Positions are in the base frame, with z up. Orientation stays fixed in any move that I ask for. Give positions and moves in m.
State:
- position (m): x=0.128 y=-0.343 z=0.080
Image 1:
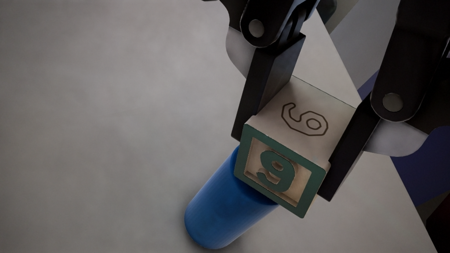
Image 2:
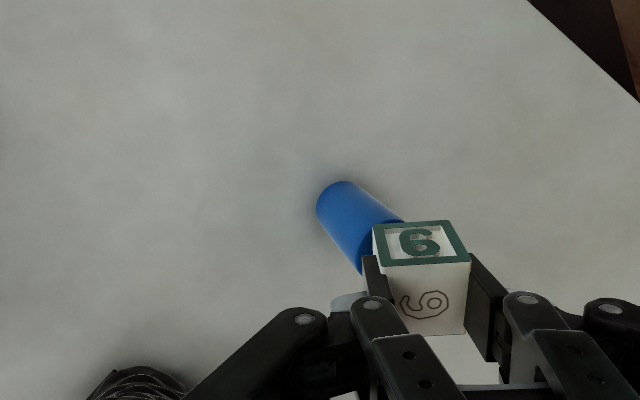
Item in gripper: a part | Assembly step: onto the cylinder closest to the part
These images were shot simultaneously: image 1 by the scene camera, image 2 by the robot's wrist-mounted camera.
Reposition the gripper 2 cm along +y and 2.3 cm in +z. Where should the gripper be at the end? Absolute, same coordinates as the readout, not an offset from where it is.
x=0.128 y=-0.323 z=0.103

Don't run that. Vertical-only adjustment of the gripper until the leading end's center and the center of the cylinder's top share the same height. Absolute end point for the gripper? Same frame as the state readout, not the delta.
x=0.128 y=-0.343 z=0.072
